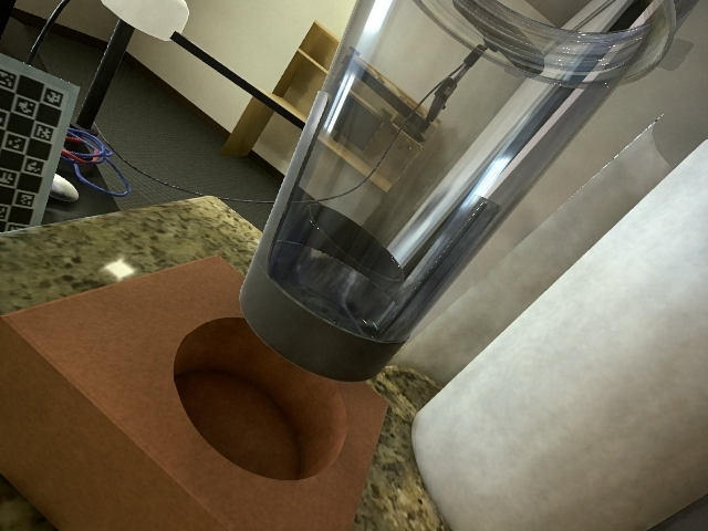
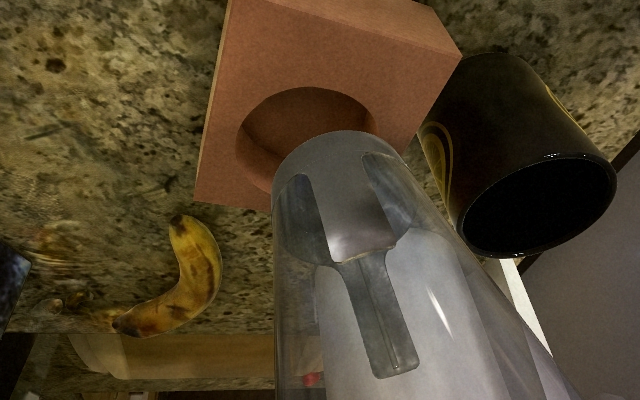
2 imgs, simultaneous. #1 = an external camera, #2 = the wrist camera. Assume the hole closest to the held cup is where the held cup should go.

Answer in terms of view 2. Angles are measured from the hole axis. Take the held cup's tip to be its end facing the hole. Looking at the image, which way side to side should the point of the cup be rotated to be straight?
Right

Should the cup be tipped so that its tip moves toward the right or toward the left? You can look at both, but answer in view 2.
Its tip should move toward the right.

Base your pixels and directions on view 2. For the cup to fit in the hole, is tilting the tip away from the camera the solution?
No

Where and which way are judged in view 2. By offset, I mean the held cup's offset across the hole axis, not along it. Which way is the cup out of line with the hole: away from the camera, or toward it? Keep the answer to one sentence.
It is out of line away from the camera.

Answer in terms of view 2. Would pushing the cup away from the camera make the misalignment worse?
Yes

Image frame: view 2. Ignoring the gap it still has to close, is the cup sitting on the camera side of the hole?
No

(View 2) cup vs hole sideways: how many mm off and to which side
12.5 mm, right

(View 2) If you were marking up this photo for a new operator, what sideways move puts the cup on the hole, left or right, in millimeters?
Left, 12.5 mm
